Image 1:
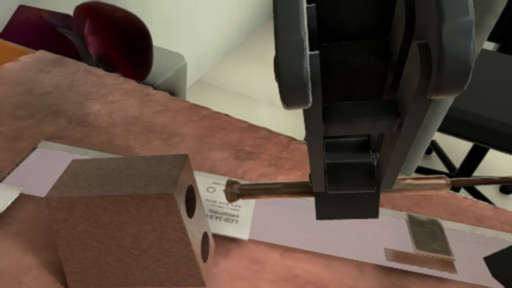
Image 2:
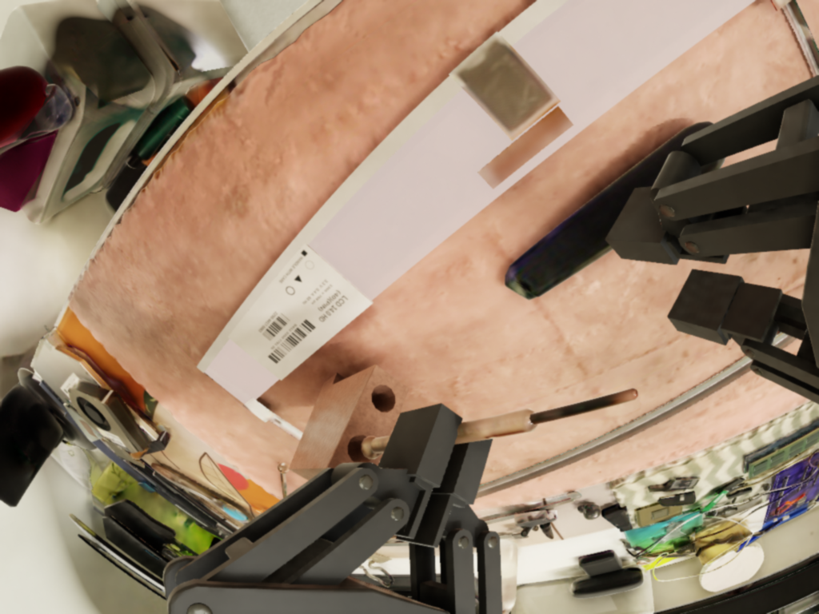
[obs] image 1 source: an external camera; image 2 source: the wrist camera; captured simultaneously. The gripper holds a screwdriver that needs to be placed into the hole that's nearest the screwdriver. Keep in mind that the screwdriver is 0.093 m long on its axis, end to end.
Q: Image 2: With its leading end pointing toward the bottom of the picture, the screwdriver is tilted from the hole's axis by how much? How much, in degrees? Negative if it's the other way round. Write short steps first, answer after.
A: Leading end at (370, 447)
50 mm back along its center line: (473, 433)
If it were straight, that would be at (473, 429)
The difference has a component of 3.3 px toward the bottom of the picture
At about 3.98 px/mm, that's 3.3 / 3.98 = 0.8 mm
Its back end leans asin(0.8 / 50) = 1° that way, so its leading end points toward the top of the picture
=> -1
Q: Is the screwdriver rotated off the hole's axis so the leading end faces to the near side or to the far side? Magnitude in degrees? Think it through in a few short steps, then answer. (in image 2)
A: If it were straight, the screwdriver would be seen about 31° from end-on
It's seen about 30° from end-on
Its back end leans 31 - 30 = 1° to the near side, so its leading end points to the far side
=> far side, 1°
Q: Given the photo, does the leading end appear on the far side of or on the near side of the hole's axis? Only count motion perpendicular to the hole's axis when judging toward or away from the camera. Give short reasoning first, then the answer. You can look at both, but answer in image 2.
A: Image 2: leading end at (370, 447), hole at (361, 449)
Image 1: leading end at (226, 191), hole at (190, 201)
Let g be the gap along the axis, d the offset away from image 2's camera, and s the offset downward in image 2
s ≈ -0.2 mm
In image 2 it looks 3.2 mm out along the axis: 0.49 g + 0.87 d = 3.2
In image 1 it looks 11.7 mm out along the axis: 0.95 g - 0.05 d - 0.31 s = 11.7
Solving: g = 12.1 mm, d = -3.1 mm
=> near side
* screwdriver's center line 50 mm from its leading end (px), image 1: (384, 184)
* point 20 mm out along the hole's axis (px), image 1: (250, 199)
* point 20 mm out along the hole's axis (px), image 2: (390, 445)
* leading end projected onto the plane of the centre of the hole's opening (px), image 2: (353, 449)
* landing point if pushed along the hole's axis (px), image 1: (191, 192)
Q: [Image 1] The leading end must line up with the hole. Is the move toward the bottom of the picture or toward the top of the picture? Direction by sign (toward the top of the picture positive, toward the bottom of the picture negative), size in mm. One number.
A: -3.0
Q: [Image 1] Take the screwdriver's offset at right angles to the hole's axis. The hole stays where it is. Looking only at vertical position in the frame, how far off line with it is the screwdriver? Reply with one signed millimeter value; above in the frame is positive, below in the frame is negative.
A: +3.0 mm
